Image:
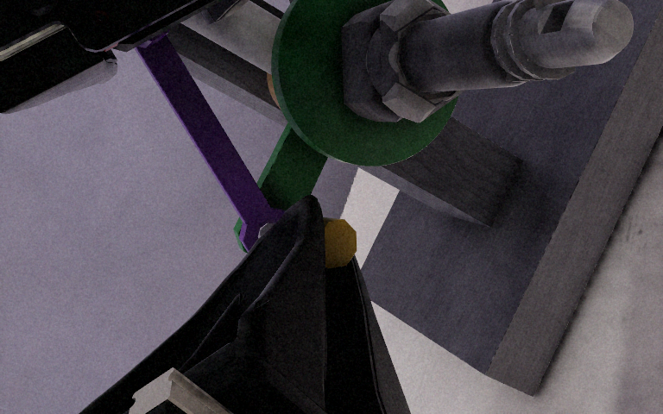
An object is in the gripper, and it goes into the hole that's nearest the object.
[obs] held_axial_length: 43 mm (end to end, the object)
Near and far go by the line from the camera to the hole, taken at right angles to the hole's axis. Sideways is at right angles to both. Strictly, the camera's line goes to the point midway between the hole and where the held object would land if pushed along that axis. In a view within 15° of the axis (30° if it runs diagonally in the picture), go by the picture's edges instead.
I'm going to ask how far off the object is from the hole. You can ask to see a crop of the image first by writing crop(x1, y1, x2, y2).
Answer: crop(210, 180, 310, 280)
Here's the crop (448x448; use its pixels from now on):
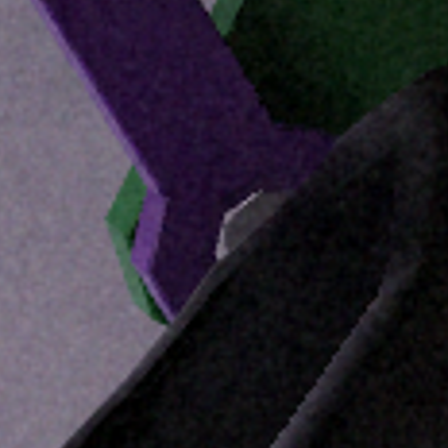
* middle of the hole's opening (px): (272, 247)
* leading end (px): (237, 233)
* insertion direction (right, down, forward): [-0.35, -0.12, 0.93]
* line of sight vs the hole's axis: 18.0°
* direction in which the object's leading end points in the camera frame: [-0.56, -0.04, 0.83]
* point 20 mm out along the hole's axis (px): (350, 293)
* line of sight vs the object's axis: 28.9°
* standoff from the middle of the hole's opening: 0.40 cm
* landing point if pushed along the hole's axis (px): (224, 225)
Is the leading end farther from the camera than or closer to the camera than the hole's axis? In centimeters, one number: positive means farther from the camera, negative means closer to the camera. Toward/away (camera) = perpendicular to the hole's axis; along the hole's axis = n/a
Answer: -0.41
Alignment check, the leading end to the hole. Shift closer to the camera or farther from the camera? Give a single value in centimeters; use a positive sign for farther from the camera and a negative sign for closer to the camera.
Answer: +0.41
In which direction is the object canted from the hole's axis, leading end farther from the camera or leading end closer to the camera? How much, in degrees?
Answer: Hard to tell from this view: probably between 32.0° closer and 0.0°. I'd look again from closer, or from another side.
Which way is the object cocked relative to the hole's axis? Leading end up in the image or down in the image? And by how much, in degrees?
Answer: Hard to tell from this view: somewhere between 9.0° up and 23.0° down. I'd look again from closer, or from another side.
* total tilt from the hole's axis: 14.4°
